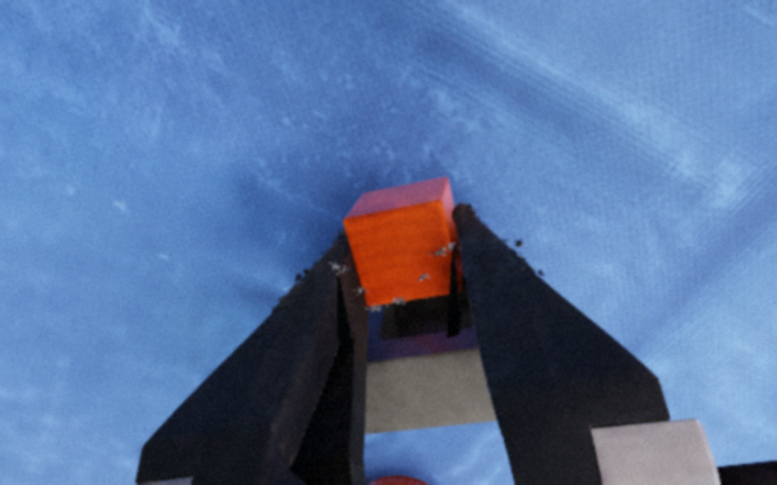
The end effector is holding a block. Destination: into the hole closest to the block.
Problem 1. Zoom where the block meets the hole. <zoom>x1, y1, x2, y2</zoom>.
<zoom>310, 130, 610, 430</zoom>
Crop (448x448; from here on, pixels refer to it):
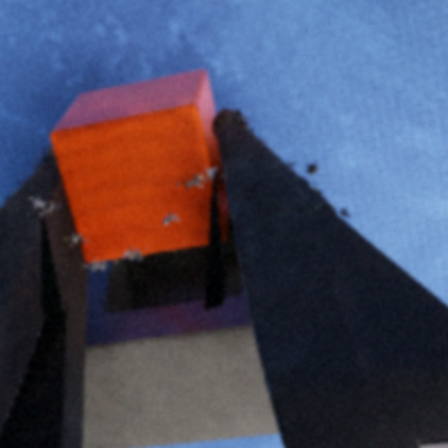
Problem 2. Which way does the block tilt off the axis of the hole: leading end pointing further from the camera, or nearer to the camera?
Nearer
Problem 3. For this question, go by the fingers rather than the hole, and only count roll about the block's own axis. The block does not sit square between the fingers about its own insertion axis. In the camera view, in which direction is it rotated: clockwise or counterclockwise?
Clockwise
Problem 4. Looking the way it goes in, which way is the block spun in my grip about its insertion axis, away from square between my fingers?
Clockwise
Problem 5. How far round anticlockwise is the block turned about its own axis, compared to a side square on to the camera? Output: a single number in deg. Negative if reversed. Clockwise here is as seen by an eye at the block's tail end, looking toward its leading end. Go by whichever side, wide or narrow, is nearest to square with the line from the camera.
-11.8
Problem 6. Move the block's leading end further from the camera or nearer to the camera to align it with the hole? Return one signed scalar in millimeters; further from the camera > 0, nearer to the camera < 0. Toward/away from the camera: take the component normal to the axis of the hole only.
7.0
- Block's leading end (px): (162, 225)
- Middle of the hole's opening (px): (175, 259)
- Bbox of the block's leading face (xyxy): [84, 188, 233, 265]
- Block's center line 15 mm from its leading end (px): (144, 149)
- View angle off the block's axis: 68.1 degrees
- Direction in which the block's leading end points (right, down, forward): [0.24, 0.92, 0.30]
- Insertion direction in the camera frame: [0.26, 0.82, 0.51]
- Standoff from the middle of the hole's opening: 13.7 mm
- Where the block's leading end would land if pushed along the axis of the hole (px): (179, 281)
